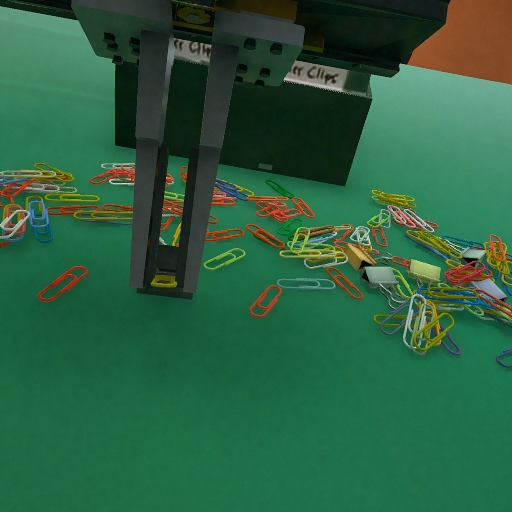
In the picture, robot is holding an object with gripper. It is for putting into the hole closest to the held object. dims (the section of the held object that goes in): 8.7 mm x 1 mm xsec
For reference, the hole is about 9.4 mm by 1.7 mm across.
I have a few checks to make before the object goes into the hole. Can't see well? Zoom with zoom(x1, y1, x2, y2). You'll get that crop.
zoom(110, 200, 210, 300)
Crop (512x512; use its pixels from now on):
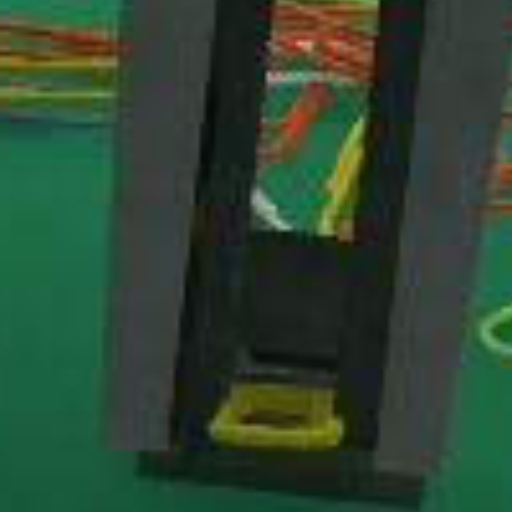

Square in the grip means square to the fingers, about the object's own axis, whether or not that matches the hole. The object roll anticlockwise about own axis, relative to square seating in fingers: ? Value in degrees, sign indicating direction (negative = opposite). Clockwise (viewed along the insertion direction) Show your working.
Across its leading end, its midline runs from (249, 391) to (332, 396)
Square in the fingers, that would run from (249, 389) to (332, 398)
So it's rolled about 2° anticlockwise
So: +2

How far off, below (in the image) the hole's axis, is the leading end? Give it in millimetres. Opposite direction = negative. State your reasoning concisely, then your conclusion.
Leading end at (291, 393), hole at (303, 366)
Gap along the axis ≈ 2.1 mm
Pushed straight in, it lands at (292, 392)
Its miss has a component of 25.9 px toward the bottom of the picture
Scale that way ≈ 13.78 px/mm
Offset = 25.9 / 13.78 = 1.9 mm
So: +1.9

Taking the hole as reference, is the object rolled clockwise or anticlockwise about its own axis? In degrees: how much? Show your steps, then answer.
Across its leading end, its midline runs from (249, 391) to (332, 396)
Matched to the hole, that would run from (249, 388) to (332, 398)
So it's rolled about 3° anticlockwise
So: anticlockwise, 3°
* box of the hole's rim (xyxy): [236, 346, 369, 385]
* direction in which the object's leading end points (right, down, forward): [-0.14, -0.03, 0.99]
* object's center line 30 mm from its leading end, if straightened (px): (268, 423)
